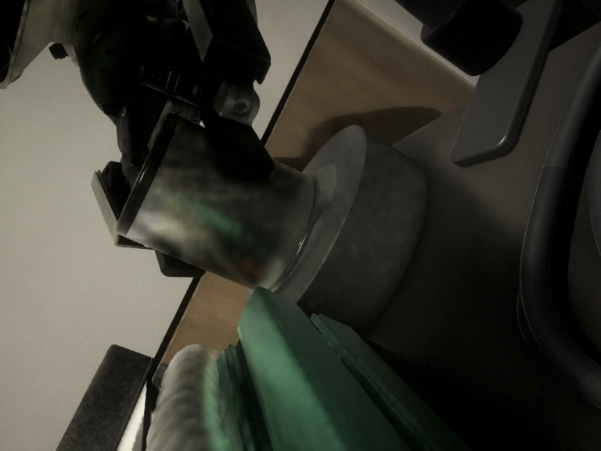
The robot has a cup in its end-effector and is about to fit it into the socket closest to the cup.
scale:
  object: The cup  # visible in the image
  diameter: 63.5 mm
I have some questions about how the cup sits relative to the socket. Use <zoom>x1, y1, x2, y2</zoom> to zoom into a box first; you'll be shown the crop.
<zoom>40, 50, 380, 390</zoom>
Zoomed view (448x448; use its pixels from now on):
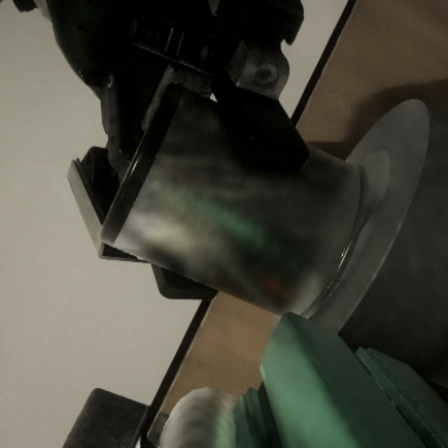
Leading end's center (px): (321, 242)
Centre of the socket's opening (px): (339, 230)
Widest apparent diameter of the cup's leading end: 176 px
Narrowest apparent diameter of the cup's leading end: 59 px
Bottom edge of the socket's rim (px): (297, 312)
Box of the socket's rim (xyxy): [295, 150, 390, 314]
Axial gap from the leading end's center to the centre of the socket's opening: 3.6 mm
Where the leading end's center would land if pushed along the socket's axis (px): (330, 246)
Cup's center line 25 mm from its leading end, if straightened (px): (260, 211)
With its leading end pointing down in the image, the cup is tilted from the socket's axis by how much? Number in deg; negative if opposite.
-3
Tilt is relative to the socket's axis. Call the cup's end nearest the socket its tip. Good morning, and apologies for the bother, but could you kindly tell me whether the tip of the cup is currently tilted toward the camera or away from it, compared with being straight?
Away
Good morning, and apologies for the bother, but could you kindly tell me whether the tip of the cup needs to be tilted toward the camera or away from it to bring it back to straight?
Toward
